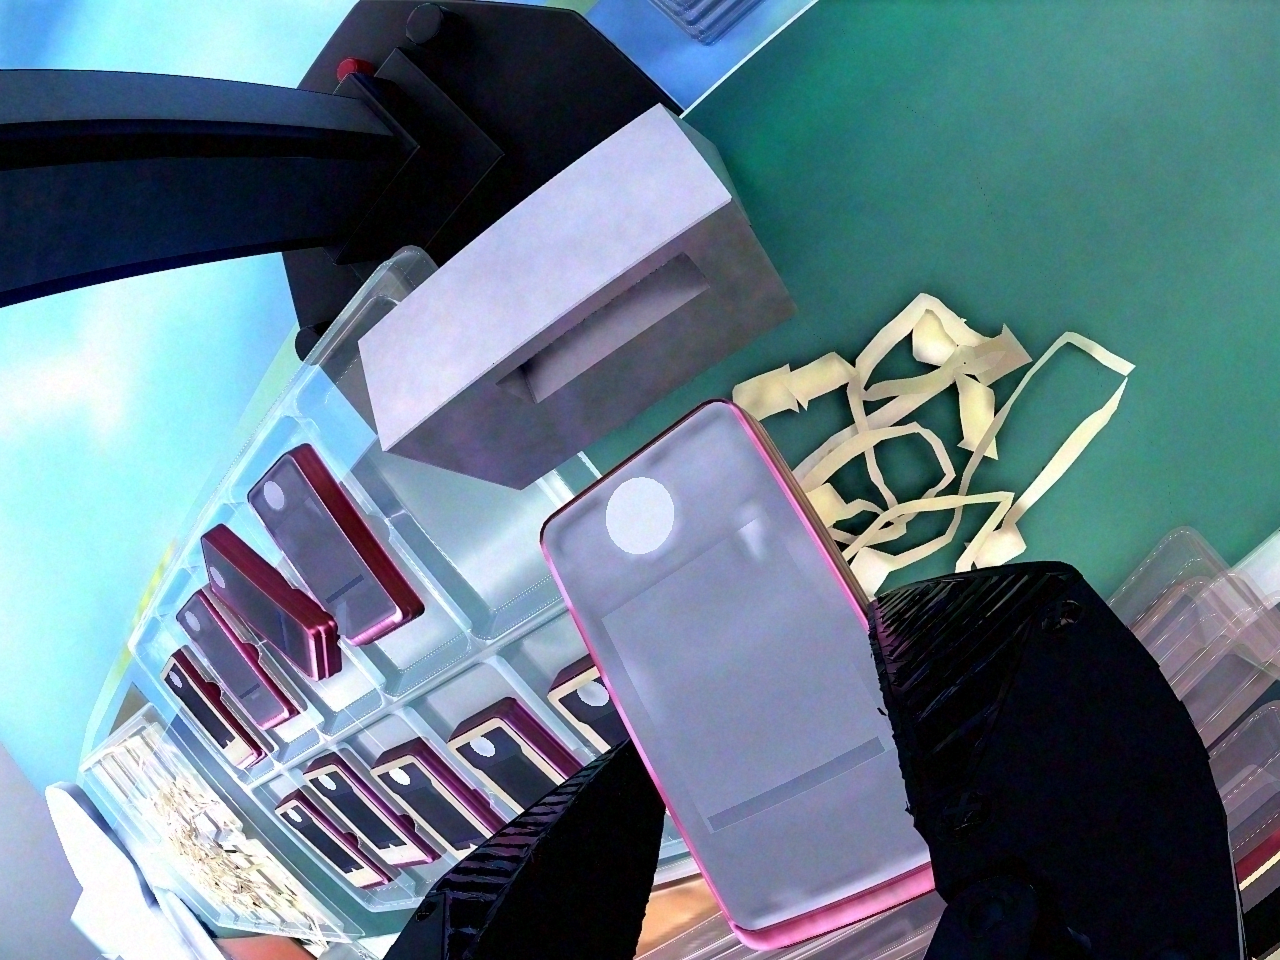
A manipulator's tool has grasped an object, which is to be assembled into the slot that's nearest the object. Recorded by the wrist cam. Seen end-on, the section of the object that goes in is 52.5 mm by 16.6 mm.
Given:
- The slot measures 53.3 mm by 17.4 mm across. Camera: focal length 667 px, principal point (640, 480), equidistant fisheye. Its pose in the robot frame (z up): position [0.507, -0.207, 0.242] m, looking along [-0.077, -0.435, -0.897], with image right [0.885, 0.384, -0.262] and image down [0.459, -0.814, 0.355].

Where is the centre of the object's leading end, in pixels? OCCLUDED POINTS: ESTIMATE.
(639, 466)

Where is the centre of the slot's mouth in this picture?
(602, 333)

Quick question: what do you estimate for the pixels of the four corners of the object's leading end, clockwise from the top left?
(535, 523), (715, 389), (743, 410), (577, 529)

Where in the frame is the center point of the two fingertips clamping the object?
(764, 681)

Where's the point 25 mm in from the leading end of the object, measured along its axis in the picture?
(693, 567)

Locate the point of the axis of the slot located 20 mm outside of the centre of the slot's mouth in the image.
(636, 402)

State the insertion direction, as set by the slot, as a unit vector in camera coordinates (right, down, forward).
[-0.38, -0.85, 0.36]

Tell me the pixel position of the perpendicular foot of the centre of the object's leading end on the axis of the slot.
(658, 449)

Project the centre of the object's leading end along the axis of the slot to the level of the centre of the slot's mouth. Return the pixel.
(586, 351)

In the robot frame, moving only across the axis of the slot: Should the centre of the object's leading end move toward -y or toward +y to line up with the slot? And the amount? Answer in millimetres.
6 mm +y

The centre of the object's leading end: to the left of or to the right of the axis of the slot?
Left

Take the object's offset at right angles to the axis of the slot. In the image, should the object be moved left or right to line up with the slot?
Right

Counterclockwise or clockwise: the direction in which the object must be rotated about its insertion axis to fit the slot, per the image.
clockwise

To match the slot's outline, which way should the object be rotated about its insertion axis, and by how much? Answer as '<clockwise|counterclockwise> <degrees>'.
clockwise 2

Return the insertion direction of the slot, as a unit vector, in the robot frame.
[-0.76, 0.39, -0.53]

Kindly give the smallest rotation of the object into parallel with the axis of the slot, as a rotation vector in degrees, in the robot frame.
[1, -2, -3]

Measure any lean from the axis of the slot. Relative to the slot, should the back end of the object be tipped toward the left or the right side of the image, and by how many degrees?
Toward the left side, 4 degrees

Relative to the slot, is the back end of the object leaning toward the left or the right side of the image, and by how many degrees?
Toward the right side, 4 degrees

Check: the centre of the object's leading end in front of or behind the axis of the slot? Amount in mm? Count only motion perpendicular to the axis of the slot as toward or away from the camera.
4 mm behind

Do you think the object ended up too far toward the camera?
No
